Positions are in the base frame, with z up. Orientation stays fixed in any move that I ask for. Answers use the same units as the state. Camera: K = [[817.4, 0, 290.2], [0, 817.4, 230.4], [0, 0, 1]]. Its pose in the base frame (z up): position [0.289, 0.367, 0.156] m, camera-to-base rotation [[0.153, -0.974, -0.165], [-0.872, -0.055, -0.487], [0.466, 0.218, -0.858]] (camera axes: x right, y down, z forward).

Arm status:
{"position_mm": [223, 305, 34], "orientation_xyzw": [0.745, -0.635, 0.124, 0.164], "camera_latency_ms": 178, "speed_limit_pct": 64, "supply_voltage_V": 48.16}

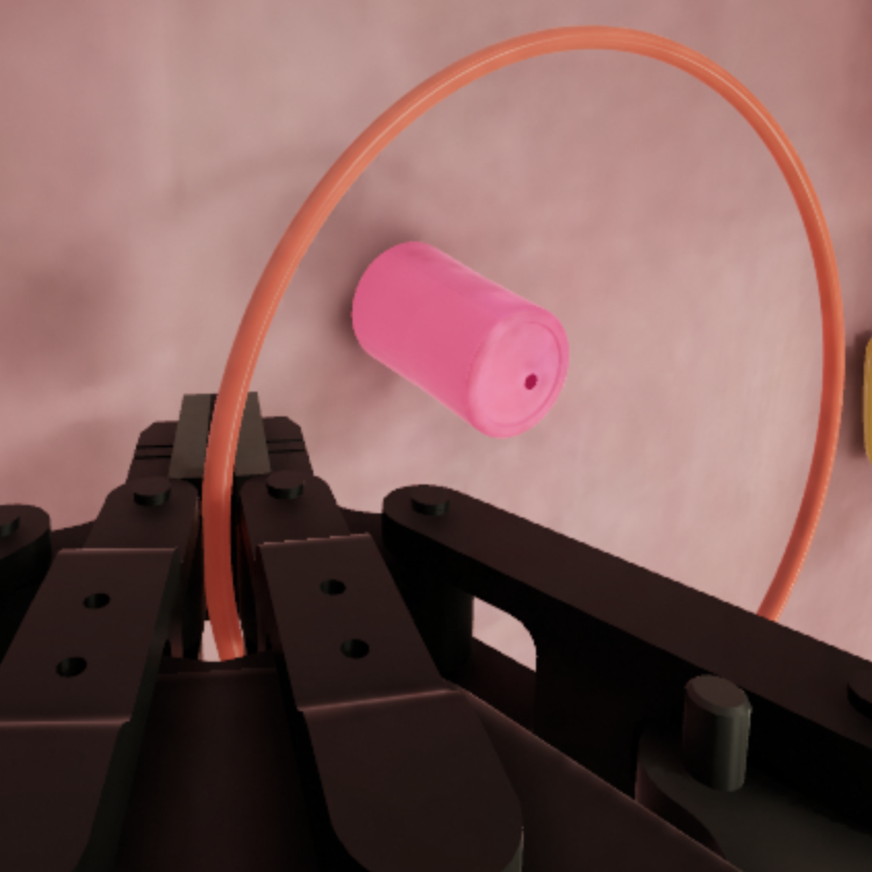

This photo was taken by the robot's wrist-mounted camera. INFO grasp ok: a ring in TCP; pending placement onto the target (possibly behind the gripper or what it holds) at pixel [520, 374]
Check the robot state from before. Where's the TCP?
[223, 305, 34]
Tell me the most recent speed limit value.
64%
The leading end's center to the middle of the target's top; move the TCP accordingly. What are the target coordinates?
[228, 303, 14]
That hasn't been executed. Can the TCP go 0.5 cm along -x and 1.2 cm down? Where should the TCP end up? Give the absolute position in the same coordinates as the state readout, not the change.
[218, 305, 22]
